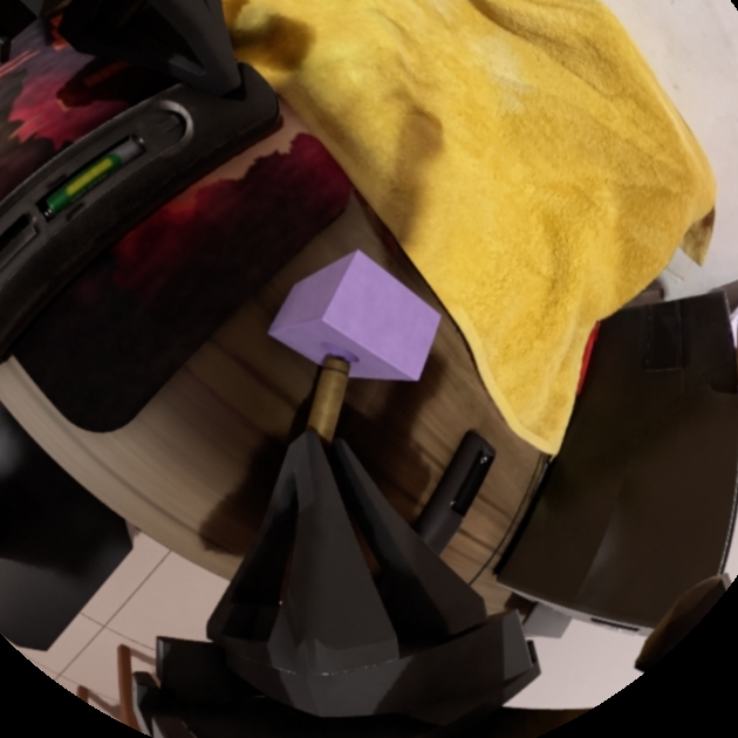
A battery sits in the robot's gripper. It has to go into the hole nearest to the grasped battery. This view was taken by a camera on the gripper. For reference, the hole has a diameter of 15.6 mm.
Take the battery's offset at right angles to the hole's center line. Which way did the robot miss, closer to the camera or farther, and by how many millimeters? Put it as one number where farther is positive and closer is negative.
+4.9 mm
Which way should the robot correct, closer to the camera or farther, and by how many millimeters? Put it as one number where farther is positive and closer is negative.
-4.9 mm
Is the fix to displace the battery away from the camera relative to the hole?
No
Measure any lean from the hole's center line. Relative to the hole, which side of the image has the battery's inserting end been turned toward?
Left
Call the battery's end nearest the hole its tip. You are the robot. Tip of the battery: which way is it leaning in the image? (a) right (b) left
b
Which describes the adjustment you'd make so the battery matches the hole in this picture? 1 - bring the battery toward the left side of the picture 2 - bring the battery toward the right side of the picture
1
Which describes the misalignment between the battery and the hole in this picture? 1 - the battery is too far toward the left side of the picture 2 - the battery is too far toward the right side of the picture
2
